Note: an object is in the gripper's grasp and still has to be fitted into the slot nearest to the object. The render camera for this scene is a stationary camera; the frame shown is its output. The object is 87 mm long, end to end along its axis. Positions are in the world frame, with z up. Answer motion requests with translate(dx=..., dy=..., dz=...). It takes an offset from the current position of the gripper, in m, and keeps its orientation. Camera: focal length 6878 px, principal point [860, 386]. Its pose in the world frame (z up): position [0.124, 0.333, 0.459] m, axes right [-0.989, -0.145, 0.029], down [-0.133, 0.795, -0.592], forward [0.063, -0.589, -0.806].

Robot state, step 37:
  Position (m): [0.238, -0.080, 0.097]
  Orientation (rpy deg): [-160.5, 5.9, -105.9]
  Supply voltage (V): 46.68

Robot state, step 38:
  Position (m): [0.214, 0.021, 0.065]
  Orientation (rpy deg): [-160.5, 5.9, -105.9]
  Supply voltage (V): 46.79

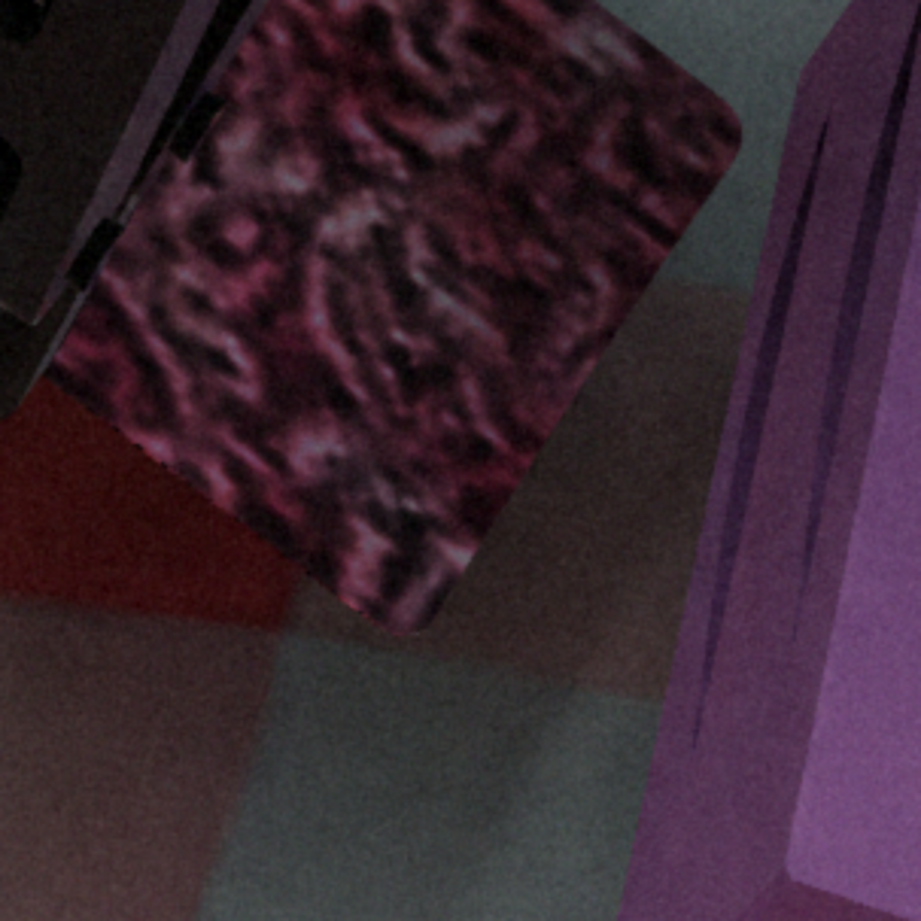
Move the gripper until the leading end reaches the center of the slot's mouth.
translate(dx=-0.013, dy=0.000, dz=-0.004)
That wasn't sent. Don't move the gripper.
translate(dx=0.000, dy=0.000, dz=0.000)
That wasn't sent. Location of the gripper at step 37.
[0.238, -0.080, 0.097]
